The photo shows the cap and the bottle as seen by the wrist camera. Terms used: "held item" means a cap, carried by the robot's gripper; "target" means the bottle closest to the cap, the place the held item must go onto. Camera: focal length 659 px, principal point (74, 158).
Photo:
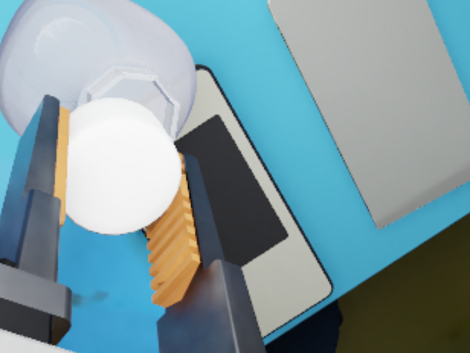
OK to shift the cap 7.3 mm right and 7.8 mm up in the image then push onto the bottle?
Not yet. Tilt the cap's tail end 9.6° up in the image, pivoting on its leading end. Then make that move, and guide it straight on.
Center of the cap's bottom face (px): (108, 153)
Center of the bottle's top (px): (134, 118)
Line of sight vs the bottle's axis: 16.7°
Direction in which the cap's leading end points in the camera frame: [-0.11, -0.41, 0.90]
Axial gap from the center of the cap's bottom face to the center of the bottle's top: 3.9 mm
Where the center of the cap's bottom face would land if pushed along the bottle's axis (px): (105, 149)
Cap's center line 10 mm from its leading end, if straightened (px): (115, 163)
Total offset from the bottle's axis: 10.7 mm
